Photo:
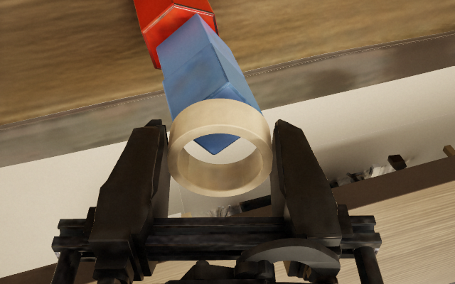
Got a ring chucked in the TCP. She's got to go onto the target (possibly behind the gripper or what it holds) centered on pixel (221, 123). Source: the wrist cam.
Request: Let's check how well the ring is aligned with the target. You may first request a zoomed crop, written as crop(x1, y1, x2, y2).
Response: crop(130, 50, 300, 220)
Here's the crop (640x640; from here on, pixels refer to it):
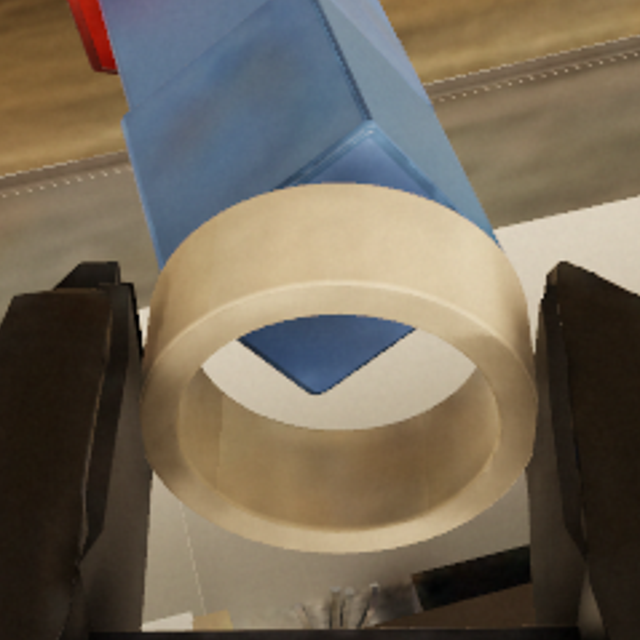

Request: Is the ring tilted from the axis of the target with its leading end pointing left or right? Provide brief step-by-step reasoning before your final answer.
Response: Leading end at (339, 327)
10 mm back along its center line: (338, 394)
If it were straight, that would be at (363, 393)
The difference has a component of 23.3 px left
At about 9.66 px/mm, that's 23.3 / 9.66 = 2.4 mm
Its back end leans asin(2.4 / 10) = 14° that way, so its leading end points right
Final answer: Right

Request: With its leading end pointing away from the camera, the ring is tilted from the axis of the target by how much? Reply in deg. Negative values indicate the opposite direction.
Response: 5
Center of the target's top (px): (342, 275)
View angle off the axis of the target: 45°
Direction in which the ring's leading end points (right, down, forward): [-0.01, -0.70, 0.71]
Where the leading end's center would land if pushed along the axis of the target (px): (321, 280)
